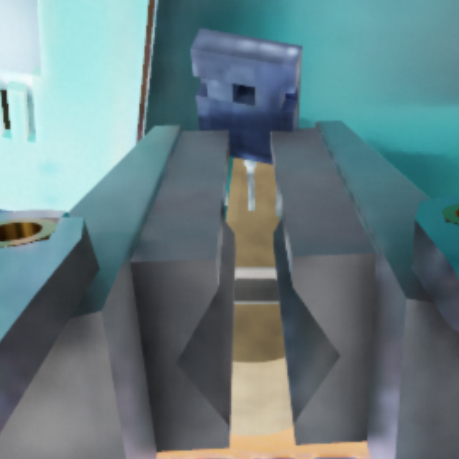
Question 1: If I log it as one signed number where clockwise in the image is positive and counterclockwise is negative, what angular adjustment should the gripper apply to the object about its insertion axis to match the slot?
-14°

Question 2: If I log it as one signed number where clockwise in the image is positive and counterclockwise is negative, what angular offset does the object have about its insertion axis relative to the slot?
14°

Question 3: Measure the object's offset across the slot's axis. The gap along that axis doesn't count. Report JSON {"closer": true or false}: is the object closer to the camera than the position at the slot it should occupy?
{"closer": false}

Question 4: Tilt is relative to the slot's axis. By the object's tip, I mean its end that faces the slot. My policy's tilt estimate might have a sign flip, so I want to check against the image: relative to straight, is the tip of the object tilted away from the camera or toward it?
The tip is tilted away from the camera.

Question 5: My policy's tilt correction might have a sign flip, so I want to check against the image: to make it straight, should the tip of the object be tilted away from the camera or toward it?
The tip should be tilted toward the camera.

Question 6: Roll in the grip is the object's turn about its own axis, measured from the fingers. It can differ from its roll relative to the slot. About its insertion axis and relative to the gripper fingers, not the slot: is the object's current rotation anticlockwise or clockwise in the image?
clockwise
